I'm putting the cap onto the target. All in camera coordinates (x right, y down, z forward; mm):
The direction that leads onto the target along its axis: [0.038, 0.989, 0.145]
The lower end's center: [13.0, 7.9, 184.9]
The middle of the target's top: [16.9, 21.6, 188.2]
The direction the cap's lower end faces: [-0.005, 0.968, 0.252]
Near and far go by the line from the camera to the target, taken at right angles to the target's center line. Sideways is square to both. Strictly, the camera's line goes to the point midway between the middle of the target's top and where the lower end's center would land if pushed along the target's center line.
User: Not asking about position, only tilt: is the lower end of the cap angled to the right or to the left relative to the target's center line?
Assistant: left
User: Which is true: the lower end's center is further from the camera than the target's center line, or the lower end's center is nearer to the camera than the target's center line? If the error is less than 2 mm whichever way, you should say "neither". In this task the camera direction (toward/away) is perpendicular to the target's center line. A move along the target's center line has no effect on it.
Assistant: neither
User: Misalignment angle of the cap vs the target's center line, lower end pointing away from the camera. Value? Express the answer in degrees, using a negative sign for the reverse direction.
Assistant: 6
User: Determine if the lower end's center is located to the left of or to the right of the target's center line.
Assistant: left
